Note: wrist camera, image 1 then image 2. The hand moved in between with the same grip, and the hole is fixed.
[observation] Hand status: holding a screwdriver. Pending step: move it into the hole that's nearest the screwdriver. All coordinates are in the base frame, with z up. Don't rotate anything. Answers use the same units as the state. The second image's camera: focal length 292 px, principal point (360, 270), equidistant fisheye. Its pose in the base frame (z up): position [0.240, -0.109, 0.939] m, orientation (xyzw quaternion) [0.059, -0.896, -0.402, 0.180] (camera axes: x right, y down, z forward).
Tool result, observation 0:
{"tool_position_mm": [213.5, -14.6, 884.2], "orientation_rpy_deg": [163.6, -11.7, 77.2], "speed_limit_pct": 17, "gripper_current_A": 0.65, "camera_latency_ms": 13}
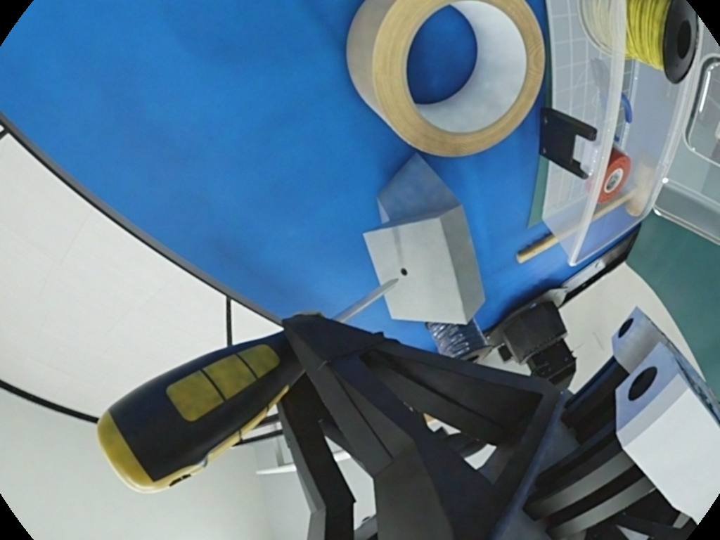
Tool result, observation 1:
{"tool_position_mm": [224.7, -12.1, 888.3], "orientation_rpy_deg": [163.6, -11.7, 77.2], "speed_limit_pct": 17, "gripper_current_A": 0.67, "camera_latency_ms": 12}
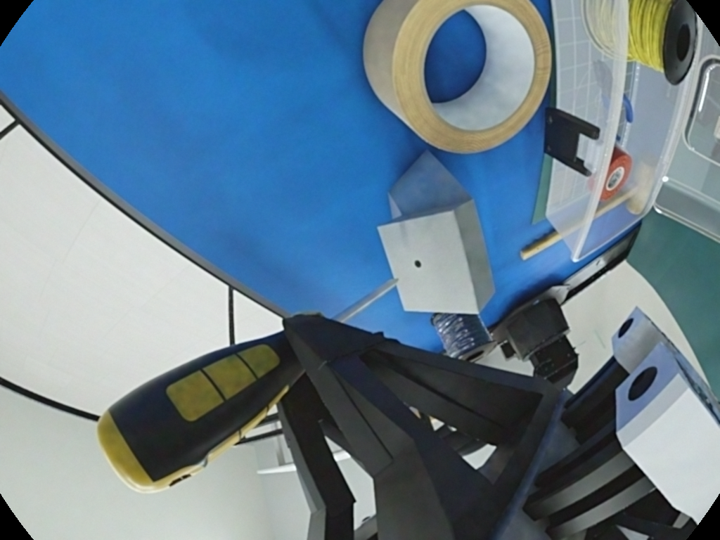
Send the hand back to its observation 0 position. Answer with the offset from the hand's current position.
[-11.2, -2.5, -4.1]
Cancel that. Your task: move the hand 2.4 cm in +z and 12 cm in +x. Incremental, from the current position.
[120.0, 0.0, 24.0]
